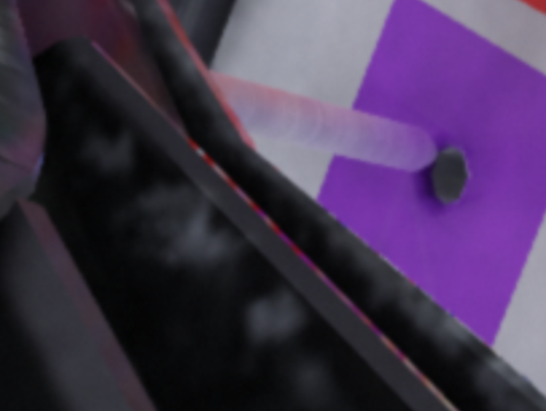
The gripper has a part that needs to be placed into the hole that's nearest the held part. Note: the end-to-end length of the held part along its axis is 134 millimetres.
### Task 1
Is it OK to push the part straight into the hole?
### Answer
No. Swing the part's tail end 2° toward the bottom of the picture and 19° away from the viewer, pivoting on its leading end. Shift the part 2 mm toward the bottom of the picture and 2 mm away from the viewer. Then push it straight in.
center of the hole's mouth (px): (436, 173)
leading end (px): (427, 152)
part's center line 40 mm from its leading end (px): (259, 110)
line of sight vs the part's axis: 25°
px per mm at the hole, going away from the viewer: 6.2
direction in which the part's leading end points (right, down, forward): [0.49, 0.28, 0.82]
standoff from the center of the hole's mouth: 4 mm
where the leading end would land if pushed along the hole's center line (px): (450, 155)
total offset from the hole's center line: 3 mm
